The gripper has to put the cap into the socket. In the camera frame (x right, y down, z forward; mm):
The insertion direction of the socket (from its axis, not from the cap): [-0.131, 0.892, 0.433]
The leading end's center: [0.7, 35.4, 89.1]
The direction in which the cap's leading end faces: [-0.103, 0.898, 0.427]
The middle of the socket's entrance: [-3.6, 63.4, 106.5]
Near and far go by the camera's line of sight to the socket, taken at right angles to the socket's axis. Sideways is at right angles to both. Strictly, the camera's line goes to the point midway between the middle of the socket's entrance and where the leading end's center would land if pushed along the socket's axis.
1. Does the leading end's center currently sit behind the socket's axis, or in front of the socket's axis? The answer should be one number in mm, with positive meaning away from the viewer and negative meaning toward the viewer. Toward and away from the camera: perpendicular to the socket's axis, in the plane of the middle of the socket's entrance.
-3

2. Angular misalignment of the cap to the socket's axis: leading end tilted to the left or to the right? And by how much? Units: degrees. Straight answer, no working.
right, 2°

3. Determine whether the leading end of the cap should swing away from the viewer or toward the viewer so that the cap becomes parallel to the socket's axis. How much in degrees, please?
0°
